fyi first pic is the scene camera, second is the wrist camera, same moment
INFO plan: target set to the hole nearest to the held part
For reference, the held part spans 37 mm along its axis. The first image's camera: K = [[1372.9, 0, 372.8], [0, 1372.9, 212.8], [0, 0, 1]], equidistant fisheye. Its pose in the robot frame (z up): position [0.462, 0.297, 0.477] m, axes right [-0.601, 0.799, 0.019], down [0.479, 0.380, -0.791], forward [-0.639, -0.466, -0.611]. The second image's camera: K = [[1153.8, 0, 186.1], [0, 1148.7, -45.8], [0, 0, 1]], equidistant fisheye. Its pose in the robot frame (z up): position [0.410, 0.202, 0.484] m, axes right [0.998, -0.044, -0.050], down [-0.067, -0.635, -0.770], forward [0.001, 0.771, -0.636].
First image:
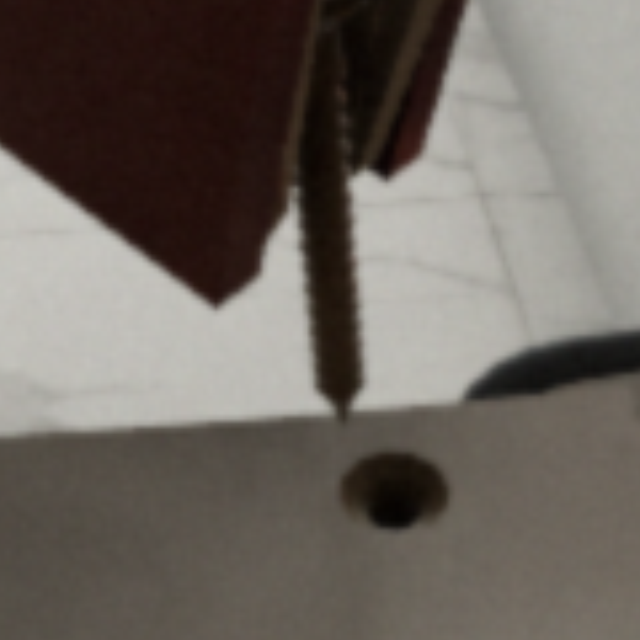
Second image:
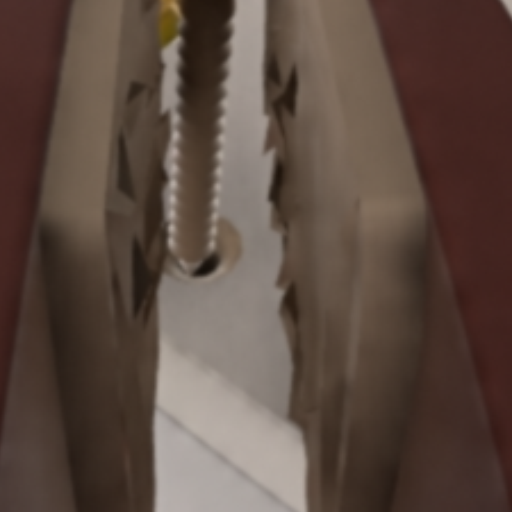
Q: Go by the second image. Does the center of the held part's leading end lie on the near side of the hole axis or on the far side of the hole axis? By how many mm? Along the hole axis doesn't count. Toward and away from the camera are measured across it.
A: Near side, 5.1 mm
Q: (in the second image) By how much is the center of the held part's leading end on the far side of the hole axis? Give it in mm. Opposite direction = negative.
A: -5.1
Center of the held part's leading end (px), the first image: [343, 425]
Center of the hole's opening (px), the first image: [394, 492]
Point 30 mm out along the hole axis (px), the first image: [410, 137]
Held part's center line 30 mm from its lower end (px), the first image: [313, 76]
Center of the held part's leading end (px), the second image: [189, 278]
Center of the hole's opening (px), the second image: [197, 246]
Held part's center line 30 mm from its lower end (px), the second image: [207, 8]
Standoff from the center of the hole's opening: 2.8 mm
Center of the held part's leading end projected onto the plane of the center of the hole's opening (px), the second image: [190, 296]
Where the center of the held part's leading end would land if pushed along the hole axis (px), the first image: [343, 452]
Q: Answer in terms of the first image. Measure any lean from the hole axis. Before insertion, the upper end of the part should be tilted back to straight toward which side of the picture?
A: Right
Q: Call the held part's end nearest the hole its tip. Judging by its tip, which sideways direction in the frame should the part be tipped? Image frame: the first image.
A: Left
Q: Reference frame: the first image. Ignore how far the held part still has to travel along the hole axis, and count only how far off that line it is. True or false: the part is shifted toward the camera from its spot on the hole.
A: False
